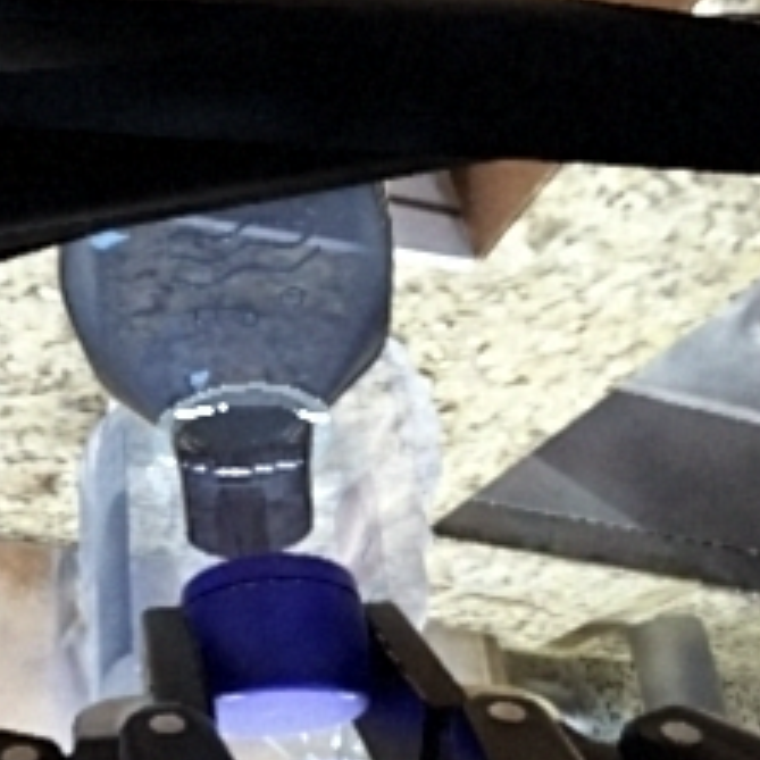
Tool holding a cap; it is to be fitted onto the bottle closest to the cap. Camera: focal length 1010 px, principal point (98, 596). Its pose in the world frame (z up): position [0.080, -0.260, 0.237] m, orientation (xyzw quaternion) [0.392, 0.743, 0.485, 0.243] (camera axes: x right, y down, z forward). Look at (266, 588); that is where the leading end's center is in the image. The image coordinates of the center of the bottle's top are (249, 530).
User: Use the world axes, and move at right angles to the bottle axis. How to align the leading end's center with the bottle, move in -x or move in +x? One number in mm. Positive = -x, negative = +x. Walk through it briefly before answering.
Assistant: Move right ≈ -1.9 mm, along [-0.71, 0.70, 0.00]
Move away from the camera ≈ 4.9 mm, along [0.70, 0.71, 0.00]
x: -1.9 × -0.71 + 4.9 × 0.7 = 4.8 mm
Answer: -4.8

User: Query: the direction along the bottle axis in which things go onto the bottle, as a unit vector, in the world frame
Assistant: [0.00, 0.00, -1.00]

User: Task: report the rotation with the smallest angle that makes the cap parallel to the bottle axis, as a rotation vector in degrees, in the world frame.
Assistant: [1, -1, 0]

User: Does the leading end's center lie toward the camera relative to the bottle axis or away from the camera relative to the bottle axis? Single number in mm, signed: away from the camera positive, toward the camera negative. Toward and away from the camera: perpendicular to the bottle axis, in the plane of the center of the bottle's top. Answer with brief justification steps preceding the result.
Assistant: Leading end at (266, 588), bottle at (249, 530)
Gap along the axis ≈ 13.7 mm
Pushed straight on, it lands at (259, 516)
Its miss has a component of 13.2 px toward the camera
Scale that way ≈ 2.7 px/mm
Offset = 13.2 / 2.7 = 4.9 mm
Answer: -4.9

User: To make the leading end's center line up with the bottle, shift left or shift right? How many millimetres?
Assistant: Left, 1.9 mm

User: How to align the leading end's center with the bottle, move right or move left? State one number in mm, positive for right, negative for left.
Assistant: -1.9

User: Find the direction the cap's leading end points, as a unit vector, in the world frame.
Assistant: [-0.01, -0.01, -1.00]

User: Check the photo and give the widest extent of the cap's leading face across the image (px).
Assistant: 178 px

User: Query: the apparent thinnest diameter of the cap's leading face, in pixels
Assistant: 70 px

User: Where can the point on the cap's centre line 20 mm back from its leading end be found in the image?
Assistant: (277, 704)

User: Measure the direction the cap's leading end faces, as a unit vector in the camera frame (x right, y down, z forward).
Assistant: [-0.02, -0.92, 0.40]

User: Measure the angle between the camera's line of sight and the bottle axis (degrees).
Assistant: 62°

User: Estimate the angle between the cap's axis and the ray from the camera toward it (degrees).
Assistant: 67°

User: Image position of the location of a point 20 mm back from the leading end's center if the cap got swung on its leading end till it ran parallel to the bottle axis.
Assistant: (277, 703)
